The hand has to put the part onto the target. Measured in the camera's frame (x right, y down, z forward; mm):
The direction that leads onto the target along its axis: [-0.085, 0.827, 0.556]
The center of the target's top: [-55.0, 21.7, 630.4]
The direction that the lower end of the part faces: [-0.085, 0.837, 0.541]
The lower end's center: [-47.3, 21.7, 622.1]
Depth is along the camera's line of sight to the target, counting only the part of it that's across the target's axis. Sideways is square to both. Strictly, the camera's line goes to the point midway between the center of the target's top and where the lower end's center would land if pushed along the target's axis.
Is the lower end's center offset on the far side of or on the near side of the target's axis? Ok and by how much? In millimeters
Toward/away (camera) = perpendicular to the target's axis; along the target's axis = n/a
near side, 7.2 mm
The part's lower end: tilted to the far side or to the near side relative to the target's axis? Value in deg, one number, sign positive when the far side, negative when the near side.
-1
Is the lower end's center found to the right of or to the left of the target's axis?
right
